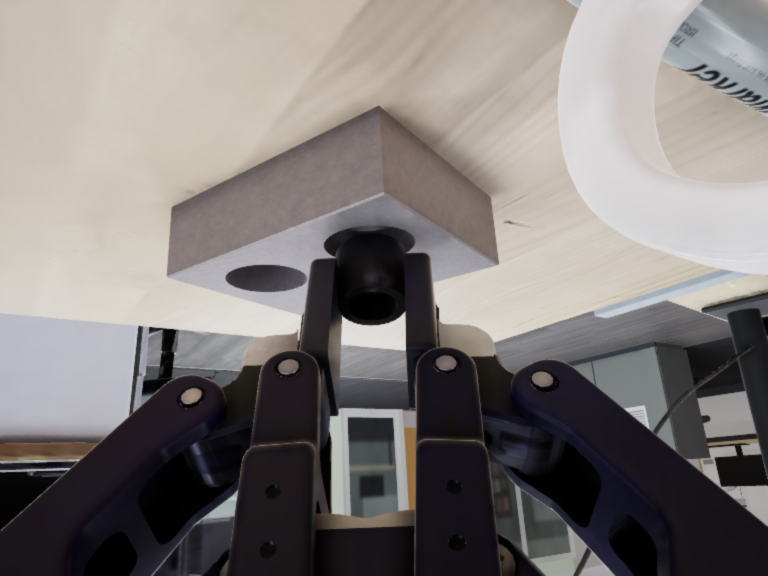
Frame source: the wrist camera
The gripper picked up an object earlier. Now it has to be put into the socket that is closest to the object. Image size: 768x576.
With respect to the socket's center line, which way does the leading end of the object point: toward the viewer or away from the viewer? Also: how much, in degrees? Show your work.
If it were straight, the object would be seen about 68° from end-on
It's seen about 50° from end-on
Its back end leans 68 - 50 = 18° toward the viewer, so its leading end points away from the viewer
Answer: 18° away
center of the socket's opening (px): x=369, y=244
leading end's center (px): x=371, y=257
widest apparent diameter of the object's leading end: 72 px
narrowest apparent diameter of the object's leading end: 46 px
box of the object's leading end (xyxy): [335, 233, 407, 279]
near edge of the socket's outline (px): x=368, y=225
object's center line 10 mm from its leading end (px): x=372, y=285
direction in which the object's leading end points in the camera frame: [-0.03, -0.79, 0.61]
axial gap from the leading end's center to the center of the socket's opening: 3.6 mm
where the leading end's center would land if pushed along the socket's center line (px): x=370, y=245
